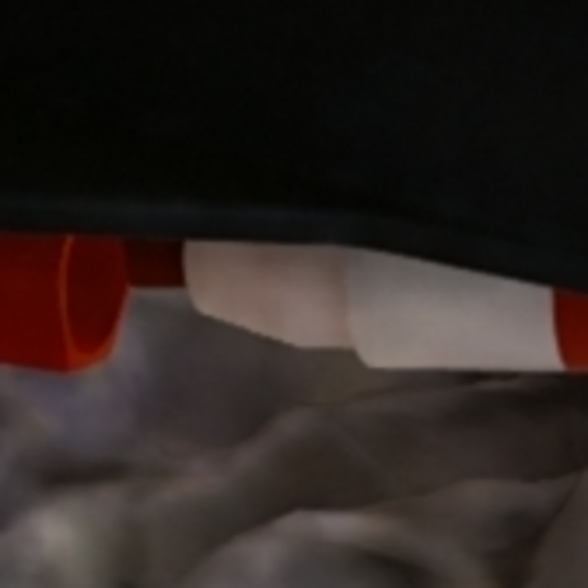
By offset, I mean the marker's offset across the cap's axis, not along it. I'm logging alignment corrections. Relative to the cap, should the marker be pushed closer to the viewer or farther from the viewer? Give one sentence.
It should be pushed farther from the viewer.
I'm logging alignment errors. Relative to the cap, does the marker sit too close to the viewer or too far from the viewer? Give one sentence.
It sits too close to the viewer.
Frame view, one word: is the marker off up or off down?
up
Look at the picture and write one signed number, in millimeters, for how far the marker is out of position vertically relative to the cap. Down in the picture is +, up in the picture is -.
-1.0 mm
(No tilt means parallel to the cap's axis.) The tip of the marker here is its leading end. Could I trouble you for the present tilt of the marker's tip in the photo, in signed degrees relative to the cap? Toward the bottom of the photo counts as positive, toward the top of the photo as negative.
+6°
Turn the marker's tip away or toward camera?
toward
